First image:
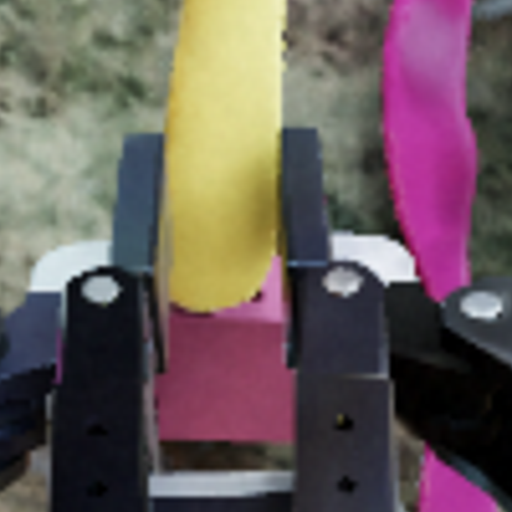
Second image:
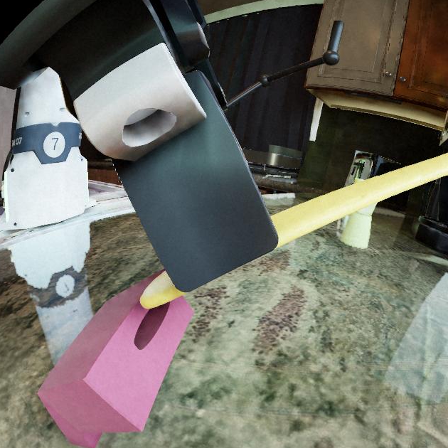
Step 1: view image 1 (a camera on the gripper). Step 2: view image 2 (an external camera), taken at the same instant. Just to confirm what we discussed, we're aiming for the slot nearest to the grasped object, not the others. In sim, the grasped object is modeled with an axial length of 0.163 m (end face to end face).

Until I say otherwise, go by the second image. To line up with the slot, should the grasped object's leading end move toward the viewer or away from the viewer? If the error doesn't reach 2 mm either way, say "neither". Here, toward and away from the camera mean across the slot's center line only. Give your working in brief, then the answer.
The second image: leading end at (144, 296), slot at (153, 319)
The first image: leading end at (210, 307), slot at (205, 291)
Let g be the gap along the axis, d the offset away from the second image's camera, and s the offset downward in the second image
s ≈ -7.1 mm
In the second image it looks 0.0 mm out along the axis: 0.74 g + 0.67 d + 0.04 s = 0.0
In the first image it looks 1.5 mm across the axis (right is positive): -0.99 d + 0.14 s = 1.5
Solving: g = 2.7 mm, d = -2.5 mm
Answer: Away
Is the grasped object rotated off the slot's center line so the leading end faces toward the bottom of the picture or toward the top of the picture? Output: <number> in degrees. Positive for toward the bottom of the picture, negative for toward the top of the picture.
3
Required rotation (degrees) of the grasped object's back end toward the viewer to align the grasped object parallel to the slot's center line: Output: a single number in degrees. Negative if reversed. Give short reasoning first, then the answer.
If it were straight, the grasped object would be seen about 48° from end-on
It's seen about 55° from end-on
Its back end leans 55 - 48 = 7° away from the viewer, so its leading end points toward the viewer
Answer: 7
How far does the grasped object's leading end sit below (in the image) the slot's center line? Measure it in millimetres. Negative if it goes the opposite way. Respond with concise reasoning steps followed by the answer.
Leading end at (144, 296), slot at (153, 319)
Gap along the axis ≈ 2.6 mm
Pushed straight in, it lands at (138, 299)
Its miss has a component of 24.9 px toward the top of the picture
Scale that way ≈ 3.48 px/mm
Offset = 24.9 / 3.48 = 7.2 mm
Answer: -7.2
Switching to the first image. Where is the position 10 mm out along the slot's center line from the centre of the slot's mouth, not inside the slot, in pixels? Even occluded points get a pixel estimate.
(213, 252)
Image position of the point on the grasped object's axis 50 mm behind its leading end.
(218, 76)
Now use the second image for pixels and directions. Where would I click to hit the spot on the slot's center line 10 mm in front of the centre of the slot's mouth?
(177, 309)
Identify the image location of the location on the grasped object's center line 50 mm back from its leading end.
(311, 212)
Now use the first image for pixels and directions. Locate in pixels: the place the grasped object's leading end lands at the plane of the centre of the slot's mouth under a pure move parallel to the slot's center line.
(208, 317)
